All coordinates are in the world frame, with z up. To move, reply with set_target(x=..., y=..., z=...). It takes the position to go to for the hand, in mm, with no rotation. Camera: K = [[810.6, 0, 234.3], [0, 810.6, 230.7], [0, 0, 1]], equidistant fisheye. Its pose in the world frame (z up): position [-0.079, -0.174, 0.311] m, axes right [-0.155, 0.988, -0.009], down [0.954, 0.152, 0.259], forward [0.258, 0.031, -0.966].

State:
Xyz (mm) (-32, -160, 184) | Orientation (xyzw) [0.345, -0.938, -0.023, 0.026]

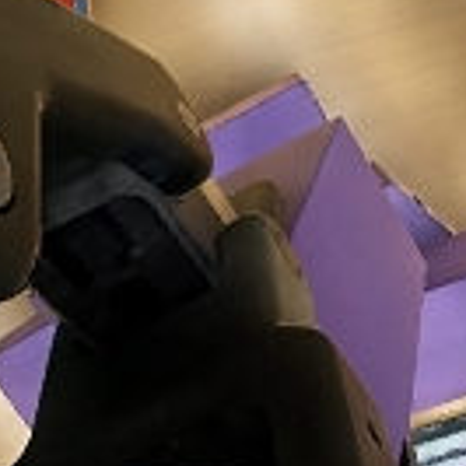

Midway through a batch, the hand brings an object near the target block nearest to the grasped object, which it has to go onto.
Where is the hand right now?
(-32, -160, 184)
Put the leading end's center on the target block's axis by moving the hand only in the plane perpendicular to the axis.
set_target(x=-30, y=-162, z=184)
